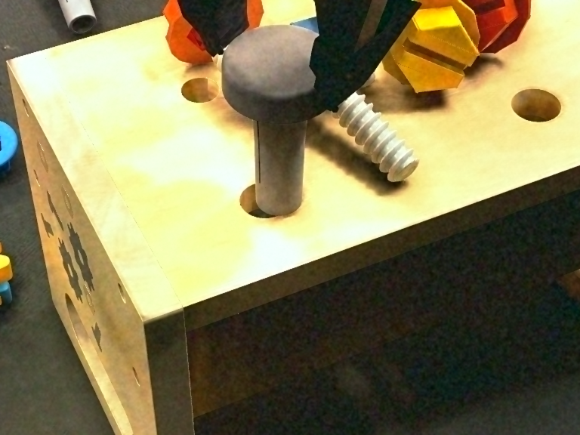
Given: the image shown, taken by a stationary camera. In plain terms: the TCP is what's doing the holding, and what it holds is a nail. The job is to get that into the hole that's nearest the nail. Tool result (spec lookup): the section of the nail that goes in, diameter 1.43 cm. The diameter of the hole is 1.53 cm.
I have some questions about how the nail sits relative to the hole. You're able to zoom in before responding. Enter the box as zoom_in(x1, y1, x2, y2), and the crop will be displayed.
zoom_in(210, 50, 390, 230)
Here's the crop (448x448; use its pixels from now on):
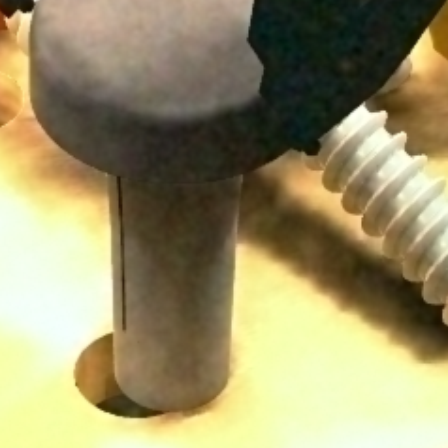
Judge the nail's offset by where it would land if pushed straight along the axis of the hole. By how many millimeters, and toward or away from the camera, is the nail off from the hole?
0.8 mm toward the camera.
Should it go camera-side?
No.
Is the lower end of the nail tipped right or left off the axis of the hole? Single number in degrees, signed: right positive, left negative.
-1
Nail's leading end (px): (172, 372)
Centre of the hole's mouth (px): (137, 372)
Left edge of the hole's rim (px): (74, 372)
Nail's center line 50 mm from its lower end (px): (175, 55)
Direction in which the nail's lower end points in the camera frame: [-0.01, 0.70, 0.72]
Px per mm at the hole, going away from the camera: 5.9
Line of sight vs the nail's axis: 45 degrees
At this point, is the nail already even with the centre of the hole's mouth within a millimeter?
Yes
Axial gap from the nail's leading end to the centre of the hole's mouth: 0.7 mm
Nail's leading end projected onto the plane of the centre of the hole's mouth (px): (172, 376)
